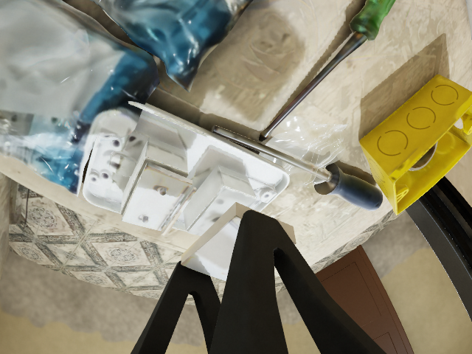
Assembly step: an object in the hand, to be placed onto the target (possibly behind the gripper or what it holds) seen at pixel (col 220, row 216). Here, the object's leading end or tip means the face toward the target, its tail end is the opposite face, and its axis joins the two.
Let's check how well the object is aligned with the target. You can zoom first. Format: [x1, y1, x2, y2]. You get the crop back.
[70, 20, 350, 300]
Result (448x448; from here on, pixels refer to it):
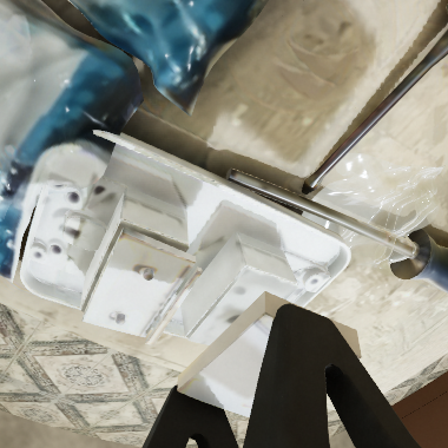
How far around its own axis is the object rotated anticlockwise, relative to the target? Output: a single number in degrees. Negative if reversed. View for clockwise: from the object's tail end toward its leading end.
3
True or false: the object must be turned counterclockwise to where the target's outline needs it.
False
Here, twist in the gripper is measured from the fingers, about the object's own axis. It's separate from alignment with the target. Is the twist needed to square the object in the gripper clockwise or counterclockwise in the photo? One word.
clockwise
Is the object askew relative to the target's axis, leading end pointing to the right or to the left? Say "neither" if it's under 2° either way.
Right
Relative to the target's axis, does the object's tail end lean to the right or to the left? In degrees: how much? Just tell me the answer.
12° left
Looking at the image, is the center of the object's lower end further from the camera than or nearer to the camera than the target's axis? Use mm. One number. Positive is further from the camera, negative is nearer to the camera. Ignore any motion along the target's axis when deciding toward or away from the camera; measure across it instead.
-26
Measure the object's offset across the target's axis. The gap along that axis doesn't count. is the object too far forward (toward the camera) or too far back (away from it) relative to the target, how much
too far forward, 26 mm
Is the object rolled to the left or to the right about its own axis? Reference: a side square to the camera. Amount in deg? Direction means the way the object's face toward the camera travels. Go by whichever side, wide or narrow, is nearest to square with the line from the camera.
31° right
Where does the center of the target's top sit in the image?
[240, 315]
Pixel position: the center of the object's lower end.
[259, 357]
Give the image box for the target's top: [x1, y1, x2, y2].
[186, 265, 301, 352]
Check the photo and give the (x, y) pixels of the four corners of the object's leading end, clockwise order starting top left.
[261, 289], [359, 329], [258, 399], [178, 375]
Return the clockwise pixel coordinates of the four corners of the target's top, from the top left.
[248, 265], [301, 284], [235, 352], [186, 341]
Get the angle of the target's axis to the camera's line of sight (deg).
52
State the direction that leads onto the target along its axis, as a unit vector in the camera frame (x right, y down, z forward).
[-0.21, -0.66, 0.72]
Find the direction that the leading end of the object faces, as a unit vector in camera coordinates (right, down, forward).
[0.00, -0.67, 0.74]
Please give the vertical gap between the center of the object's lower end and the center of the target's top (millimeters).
35
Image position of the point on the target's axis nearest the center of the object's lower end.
[259, 398]
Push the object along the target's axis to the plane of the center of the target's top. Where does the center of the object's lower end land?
[238, 264]
